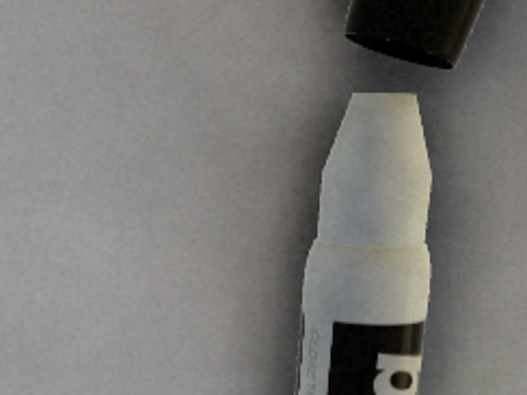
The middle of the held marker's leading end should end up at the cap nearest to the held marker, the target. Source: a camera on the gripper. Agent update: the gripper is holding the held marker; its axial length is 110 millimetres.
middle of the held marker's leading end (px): (384, 93)
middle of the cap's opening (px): (399, 49)
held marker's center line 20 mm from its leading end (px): (369, 250)
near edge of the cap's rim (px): (402, 41)
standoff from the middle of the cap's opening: 0.55 cm
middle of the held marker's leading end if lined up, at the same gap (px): (384, 93)
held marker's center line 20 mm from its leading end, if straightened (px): (333, 245)
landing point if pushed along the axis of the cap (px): (399, 49)

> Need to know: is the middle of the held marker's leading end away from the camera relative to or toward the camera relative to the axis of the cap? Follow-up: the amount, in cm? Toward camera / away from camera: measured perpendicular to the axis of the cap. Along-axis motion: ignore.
0.00 cm

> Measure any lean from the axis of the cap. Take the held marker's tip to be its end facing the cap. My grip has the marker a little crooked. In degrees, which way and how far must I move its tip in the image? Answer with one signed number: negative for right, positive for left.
-14°

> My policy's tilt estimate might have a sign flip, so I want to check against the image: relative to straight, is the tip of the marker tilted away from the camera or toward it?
The tip is tilted toward the camera.

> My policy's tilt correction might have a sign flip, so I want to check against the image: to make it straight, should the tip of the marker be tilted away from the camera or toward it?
The tip should be tilted away from the camera.
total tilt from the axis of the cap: 15°
